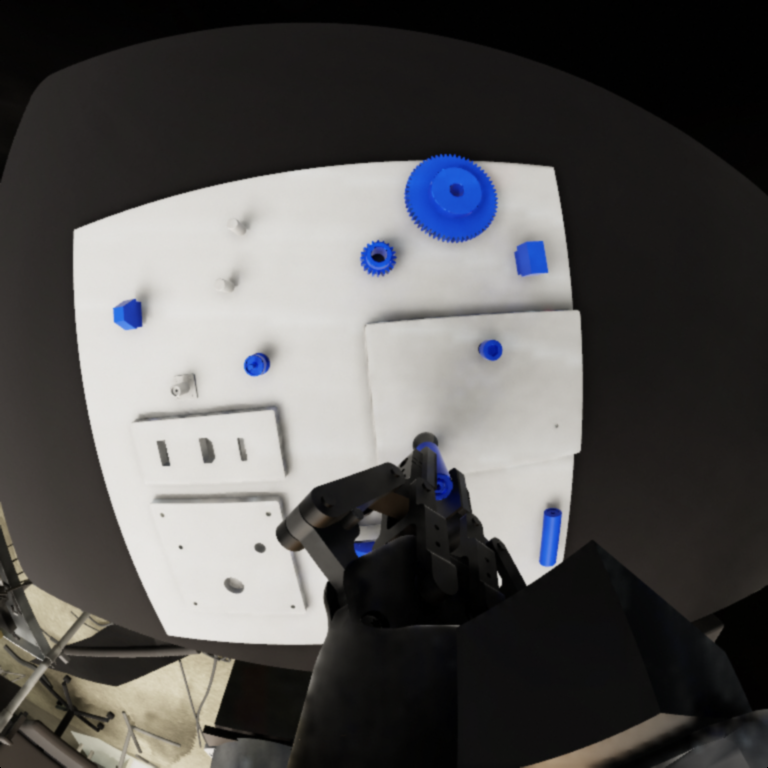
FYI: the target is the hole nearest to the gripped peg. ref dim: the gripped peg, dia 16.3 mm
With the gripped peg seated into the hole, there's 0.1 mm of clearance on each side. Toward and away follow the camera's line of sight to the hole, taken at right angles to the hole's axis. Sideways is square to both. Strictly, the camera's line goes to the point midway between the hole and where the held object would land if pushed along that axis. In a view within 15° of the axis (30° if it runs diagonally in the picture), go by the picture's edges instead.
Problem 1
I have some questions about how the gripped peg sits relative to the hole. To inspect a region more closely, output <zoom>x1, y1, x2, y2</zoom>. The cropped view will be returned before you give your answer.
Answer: <zoom>380, 410, 480, 510</zoom>
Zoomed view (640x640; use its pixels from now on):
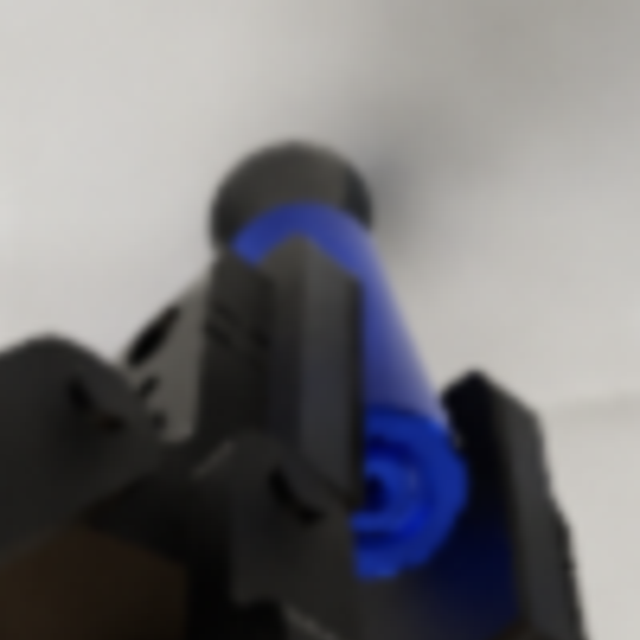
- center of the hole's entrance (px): (291, 221)
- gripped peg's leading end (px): (301, 275)
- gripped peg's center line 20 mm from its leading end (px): (327, 355)
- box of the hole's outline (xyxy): [209, 142, 372, 299]
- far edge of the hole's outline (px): (327, 288)
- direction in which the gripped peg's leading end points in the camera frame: [-0.01, -0.20, 0.98]
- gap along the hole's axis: 2 mm
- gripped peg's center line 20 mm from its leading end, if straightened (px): (337, 344)
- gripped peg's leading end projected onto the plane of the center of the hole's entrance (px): (297, 269)
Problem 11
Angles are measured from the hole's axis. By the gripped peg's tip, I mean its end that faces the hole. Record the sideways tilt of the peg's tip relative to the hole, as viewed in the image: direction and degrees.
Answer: Right, 4°
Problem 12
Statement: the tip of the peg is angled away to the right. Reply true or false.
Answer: true
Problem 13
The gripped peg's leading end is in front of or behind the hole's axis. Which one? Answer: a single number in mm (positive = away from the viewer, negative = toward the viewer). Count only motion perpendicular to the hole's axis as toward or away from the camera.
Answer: 5
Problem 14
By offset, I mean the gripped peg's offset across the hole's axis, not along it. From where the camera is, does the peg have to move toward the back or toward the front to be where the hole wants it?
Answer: front
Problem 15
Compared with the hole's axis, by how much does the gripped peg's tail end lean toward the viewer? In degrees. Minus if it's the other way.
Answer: -1
